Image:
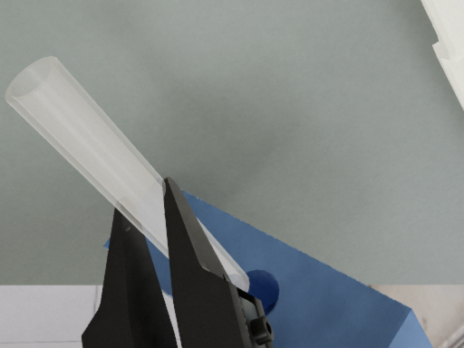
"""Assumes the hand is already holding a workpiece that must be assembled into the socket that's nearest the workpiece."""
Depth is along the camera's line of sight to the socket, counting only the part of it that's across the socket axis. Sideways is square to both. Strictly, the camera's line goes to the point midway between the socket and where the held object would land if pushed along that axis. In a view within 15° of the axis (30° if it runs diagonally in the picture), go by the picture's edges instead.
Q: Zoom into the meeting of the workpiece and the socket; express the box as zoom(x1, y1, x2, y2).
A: zoom(190, 238, 300, 348)
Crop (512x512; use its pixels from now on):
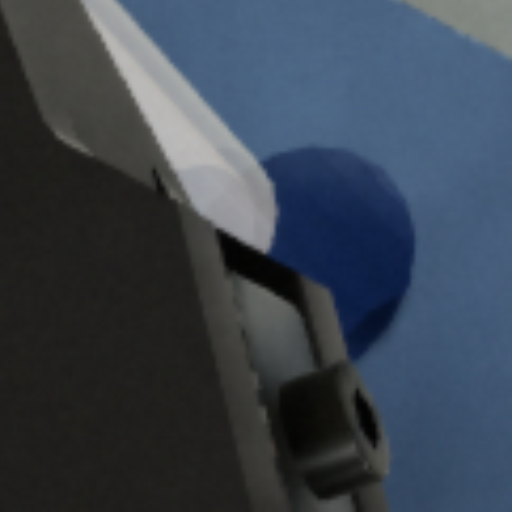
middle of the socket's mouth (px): [294, 265]
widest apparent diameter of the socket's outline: 260 px
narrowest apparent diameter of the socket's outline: 215 px
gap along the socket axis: 12 mm
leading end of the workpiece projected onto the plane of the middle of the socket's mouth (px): [261, 304]
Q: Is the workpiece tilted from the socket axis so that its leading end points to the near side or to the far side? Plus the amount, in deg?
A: 3.0° to the near side
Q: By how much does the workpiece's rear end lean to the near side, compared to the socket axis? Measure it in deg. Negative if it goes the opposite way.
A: -3.0
